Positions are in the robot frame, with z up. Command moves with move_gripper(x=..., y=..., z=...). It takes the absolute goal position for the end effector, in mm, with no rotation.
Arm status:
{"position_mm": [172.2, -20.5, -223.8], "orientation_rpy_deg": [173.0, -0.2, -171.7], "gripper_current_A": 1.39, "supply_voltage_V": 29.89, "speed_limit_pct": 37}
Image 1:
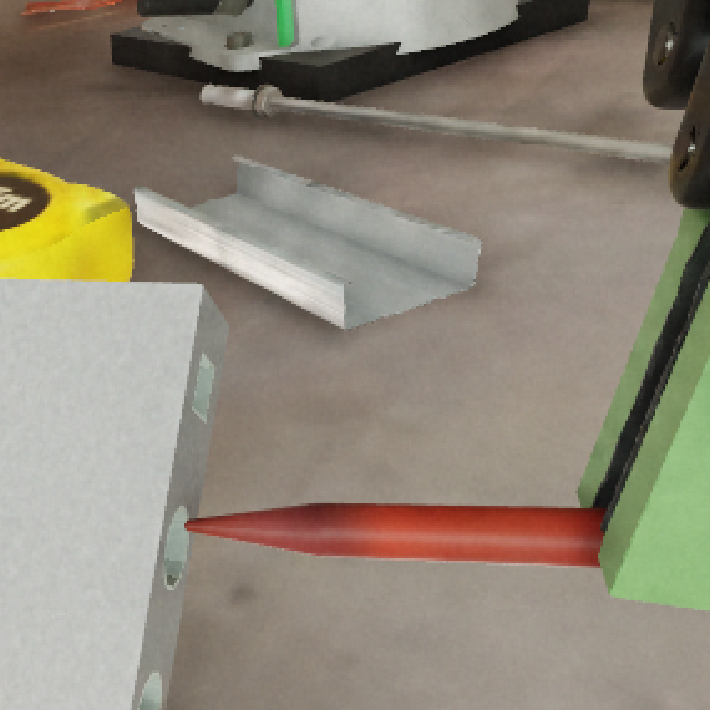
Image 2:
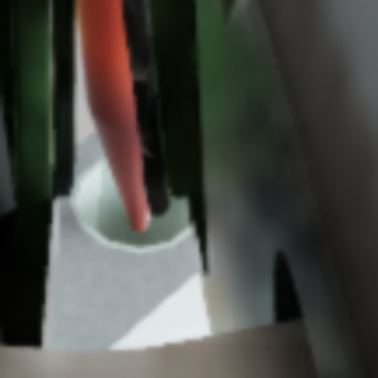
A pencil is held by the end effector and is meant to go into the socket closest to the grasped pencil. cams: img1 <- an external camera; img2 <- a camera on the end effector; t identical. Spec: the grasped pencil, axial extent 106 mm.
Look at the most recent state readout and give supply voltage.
29.89 V

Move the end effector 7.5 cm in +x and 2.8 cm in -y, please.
move_gripper(x=247.2, y=-48.5, z=-223.8)
